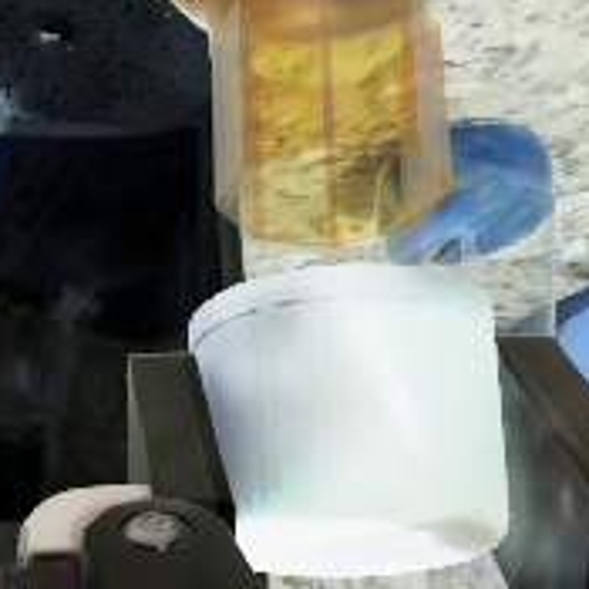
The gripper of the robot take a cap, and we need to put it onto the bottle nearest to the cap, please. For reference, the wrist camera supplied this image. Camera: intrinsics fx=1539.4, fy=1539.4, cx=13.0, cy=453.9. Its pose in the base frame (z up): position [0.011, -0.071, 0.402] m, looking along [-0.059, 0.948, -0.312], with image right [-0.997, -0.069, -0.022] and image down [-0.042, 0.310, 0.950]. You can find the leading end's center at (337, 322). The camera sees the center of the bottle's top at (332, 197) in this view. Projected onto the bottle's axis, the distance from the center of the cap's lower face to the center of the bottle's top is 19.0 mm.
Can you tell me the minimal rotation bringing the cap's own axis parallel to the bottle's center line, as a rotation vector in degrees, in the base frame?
[1, 0, 0]

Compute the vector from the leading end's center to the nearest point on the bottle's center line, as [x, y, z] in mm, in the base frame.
[-2.4, 7.8, 0.0]

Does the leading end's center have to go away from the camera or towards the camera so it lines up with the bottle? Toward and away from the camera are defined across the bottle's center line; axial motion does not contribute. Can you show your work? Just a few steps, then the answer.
Leading end at (337, 322), bottle at (332, 197)
Gap along the axis ≈ 19.0 mm
Pushed straight on, it lands at (329, 163)
Its miss has a component of 34.1 px towards the camera
Scale that way ≈ 4.19 px/mm
Offset = 34.1 / 4.19 = 8.1 mm
=> away

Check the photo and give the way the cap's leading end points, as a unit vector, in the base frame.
[0.00, -0.01, -1.00]

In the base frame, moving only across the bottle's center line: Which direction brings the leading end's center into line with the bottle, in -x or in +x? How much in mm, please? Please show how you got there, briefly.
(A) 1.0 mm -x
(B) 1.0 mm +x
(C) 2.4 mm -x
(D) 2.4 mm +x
Move right ≈ 0.1 mm, along [-0.96, -0.28, 0.00]
Move away from the camera ≈ 8.1 mm, along [-0.28, 0.96, 0.00]
x: 0.1 × -0.96 + 8.1 × -0.28 = -2.4 mm
=> C

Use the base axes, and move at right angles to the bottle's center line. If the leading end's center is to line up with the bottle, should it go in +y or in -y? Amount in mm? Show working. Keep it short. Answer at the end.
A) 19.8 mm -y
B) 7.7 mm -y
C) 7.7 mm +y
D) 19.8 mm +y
Move right ≈ 0.1 mm, along [-0.96, -0.28, 0.00]
Move away from the camera ≈ 8.1 mm, along [-0.28, 0.96, 0.00]
y: 0.1 × -0.28 + 8.1 × 0.96 = 7.7 mm
=> C

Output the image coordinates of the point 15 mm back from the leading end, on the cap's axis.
(342, 456)

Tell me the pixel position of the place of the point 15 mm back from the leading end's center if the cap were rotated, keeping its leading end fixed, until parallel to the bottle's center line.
(343, 456)
